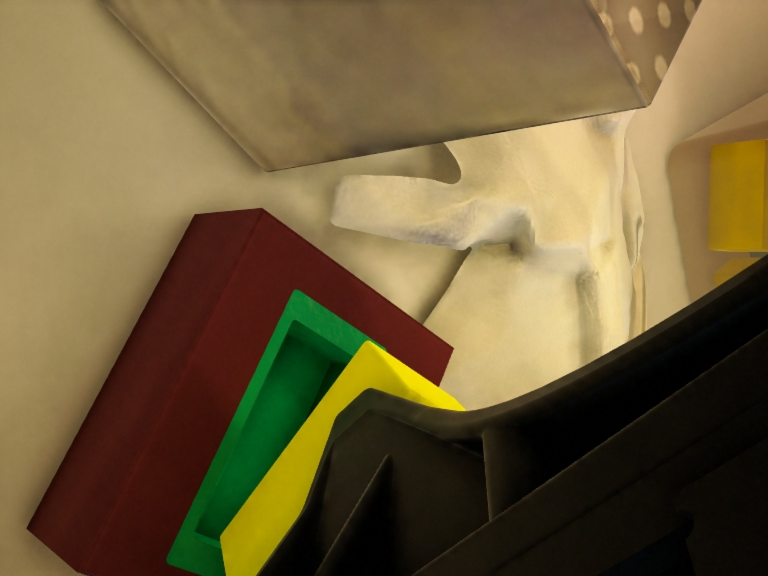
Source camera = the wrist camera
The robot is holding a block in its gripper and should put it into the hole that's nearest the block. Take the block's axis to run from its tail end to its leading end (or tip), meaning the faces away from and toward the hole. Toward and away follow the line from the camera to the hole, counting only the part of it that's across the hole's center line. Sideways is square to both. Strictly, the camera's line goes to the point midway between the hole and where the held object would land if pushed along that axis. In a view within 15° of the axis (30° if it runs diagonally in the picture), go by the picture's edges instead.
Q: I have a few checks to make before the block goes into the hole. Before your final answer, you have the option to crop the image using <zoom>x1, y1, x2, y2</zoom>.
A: <zoom>70, 166, 480, 576</zoom>
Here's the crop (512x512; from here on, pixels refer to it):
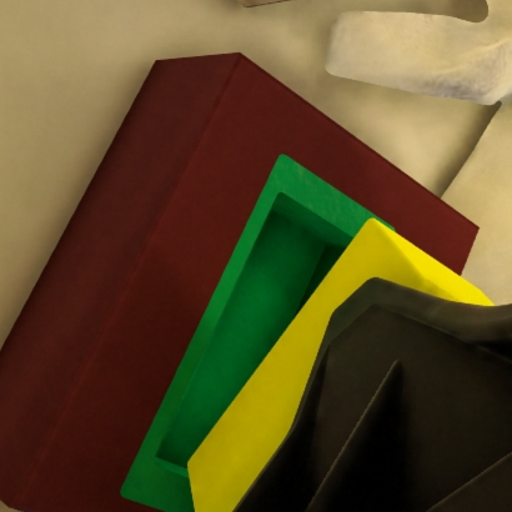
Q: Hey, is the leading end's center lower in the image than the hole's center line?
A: Yes
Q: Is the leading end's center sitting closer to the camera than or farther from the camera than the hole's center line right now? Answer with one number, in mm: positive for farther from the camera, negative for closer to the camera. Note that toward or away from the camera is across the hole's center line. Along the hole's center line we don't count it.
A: -1.2
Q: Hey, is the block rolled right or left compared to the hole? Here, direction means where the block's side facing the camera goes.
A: Right
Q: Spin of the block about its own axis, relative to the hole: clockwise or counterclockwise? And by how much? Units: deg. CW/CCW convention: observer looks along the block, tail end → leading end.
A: Clockwise, 2°
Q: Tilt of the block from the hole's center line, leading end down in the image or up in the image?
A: Up
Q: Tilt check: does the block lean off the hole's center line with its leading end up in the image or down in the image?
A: Up
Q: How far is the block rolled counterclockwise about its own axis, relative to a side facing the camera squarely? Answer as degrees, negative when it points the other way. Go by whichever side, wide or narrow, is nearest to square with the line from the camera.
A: +29
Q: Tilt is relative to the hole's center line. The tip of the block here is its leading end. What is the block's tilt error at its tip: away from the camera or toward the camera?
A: The tip is off by 17° away from the camera.
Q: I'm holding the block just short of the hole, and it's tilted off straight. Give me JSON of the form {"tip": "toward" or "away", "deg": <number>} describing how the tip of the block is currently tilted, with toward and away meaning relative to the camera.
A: {"tip": "away", "deg": 17}
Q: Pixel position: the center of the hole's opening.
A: (272, 348)
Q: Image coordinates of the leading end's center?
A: (336, 374)
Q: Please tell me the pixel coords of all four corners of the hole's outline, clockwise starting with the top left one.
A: (279, 190), (374, 251), (266, 506), (151, 463)
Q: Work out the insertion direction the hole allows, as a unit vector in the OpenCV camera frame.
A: [-0.66, -0.03, 0.75]
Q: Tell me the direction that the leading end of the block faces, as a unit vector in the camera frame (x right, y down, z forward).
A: [-0.29, -0.26, 0.92]
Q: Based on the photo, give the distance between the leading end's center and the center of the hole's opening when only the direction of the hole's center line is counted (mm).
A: 24.4 mm
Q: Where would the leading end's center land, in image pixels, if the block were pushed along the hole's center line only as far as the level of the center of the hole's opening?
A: (266, 351)
